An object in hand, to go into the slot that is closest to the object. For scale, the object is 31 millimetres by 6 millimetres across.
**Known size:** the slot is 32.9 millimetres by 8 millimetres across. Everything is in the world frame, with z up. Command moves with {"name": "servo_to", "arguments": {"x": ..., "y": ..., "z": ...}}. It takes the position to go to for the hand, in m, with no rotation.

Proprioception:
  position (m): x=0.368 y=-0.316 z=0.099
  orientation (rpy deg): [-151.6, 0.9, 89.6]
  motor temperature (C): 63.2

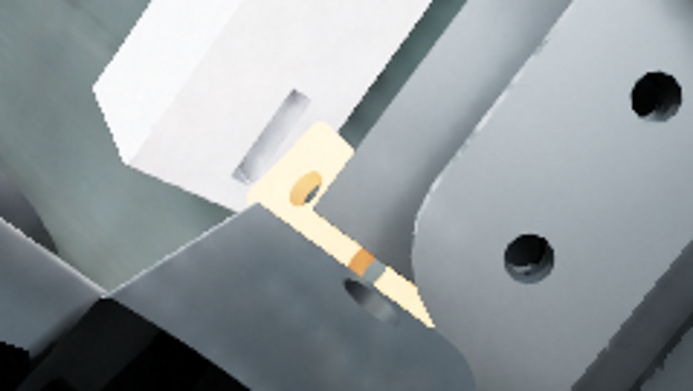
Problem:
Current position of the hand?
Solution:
x=0.368 y=-0.316 z=0.099

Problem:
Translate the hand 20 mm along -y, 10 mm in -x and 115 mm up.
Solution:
{"name": "servo_to", "arguments": {"x": 0.358, "y": -0.336, "z": 0.214}}
